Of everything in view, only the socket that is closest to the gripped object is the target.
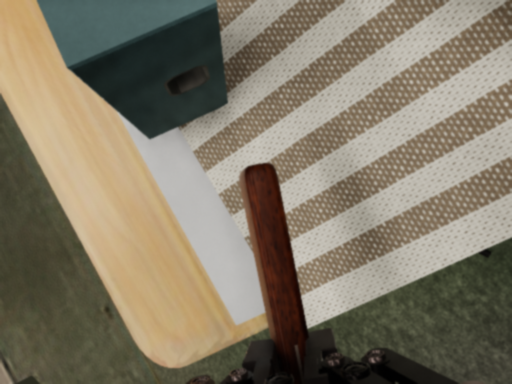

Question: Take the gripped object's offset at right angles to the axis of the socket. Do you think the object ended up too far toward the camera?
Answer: Yes
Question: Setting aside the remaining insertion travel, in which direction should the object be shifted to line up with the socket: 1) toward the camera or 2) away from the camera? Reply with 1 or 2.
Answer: 2
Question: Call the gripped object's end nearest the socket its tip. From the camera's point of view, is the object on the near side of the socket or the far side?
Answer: The near side.
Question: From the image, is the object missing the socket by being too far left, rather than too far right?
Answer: No
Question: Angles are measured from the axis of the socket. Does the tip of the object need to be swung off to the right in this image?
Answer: No.
